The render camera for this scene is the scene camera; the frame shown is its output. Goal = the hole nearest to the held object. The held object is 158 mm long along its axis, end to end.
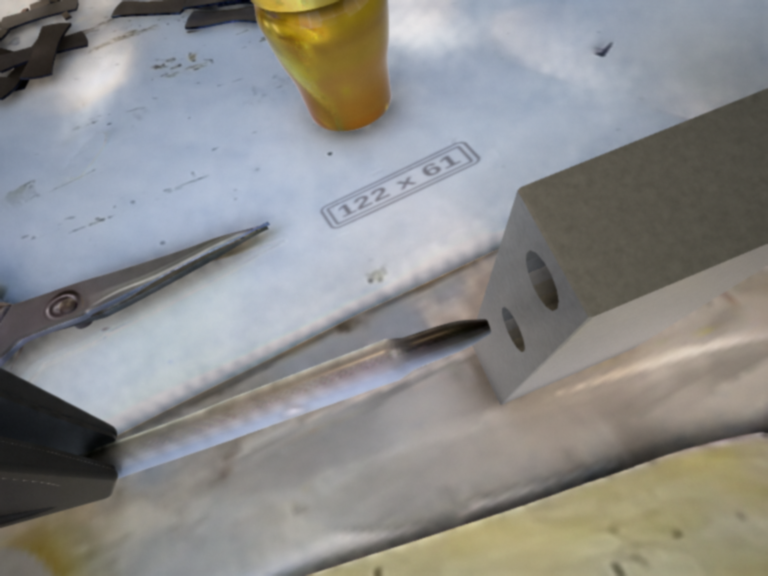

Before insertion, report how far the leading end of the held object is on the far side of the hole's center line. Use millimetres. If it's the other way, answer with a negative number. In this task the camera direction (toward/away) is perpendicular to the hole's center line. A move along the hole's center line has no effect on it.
2.3

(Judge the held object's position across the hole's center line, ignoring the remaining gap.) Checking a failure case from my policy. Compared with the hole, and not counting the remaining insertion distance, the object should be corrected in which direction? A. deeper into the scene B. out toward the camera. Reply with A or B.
B

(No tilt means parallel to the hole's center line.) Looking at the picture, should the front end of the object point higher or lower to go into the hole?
higher

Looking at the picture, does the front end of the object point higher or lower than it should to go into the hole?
lower

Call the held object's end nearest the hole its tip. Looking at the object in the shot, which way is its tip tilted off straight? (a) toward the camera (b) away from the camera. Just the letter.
a

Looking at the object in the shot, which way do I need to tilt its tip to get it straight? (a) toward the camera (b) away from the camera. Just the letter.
b
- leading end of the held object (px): [489, 325]
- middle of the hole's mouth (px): [512, 329]
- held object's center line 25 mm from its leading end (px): [388, 361]
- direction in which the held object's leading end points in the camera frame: [0.94, -0.33, -0.02]
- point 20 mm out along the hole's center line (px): [432, 362]
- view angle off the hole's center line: 76 degrees
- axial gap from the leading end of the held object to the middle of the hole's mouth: 4.1 mm
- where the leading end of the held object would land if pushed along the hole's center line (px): [505, 319]
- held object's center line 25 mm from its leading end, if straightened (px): [390, 366]
